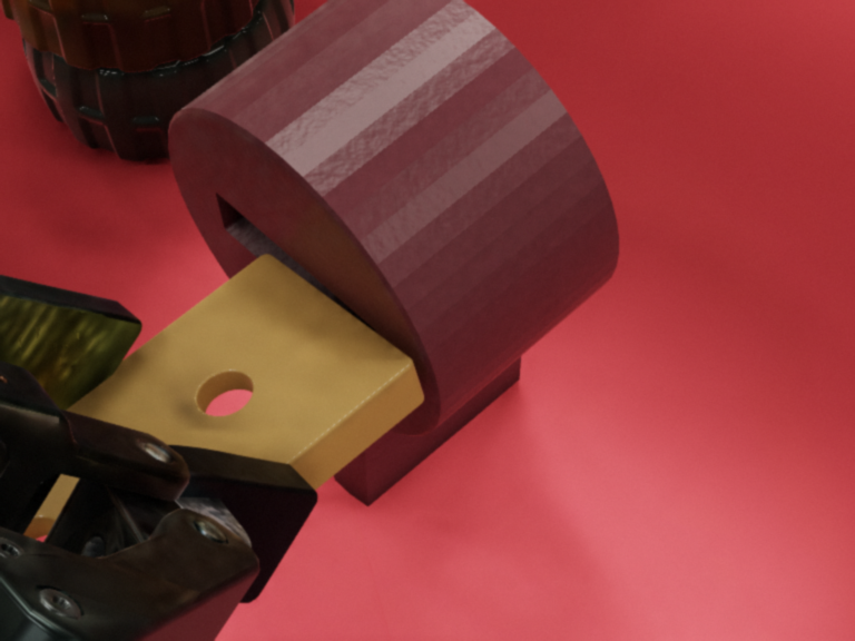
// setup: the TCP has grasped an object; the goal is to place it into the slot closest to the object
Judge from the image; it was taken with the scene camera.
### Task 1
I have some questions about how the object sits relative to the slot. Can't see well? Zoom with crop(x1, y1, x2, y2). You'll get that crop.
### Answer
crop(120, 70, 590, 540)
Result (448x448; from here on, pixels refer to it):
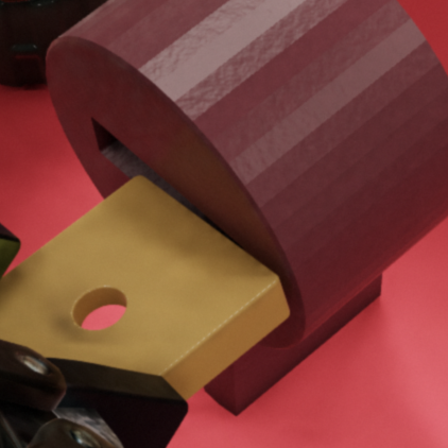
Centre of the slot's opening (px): (169, 198)
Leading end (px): (214, 241)
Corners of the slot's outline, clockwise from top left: (90, 115), (244, 249), (250, 283), (99, 151)
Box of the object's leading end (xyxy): [139, 171, 294, 314]
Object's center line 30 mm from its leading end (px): (82, 345)
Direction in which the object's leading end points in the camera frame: [0.74, -0.59, 0.33]
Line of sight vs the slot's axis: 72.4 degrees
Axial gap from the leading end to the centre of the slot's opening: 2 mm
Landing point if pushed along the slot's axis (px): (221, 235)
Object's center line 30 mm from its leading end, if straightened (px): (83, 347)
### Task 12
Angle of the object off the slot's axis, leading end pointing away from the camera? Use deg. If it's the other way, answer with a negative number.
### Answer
-0.2
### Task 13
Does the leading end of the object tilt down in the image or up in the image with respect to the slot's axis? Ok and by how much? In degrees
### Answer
Down, 0.8 degrees
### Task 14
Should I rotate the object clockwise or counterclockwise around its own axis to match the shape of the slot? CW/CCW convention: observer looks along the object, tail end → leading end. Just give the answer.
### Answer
Clockwise
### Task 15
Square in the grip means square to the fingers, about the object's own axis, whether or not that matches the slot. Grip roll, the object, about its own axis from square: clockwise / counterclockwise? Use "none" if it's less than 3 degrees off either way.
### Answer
Counterclockwise
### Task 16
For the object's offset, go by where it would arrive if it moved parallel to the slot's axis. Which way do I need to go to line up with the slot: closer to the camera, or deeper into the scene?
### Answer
Deeper into the scene.
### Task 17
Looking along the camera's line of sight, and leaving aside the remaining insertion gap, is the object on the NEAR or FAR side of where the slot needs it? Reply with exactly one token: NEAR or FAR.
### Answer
NEAR
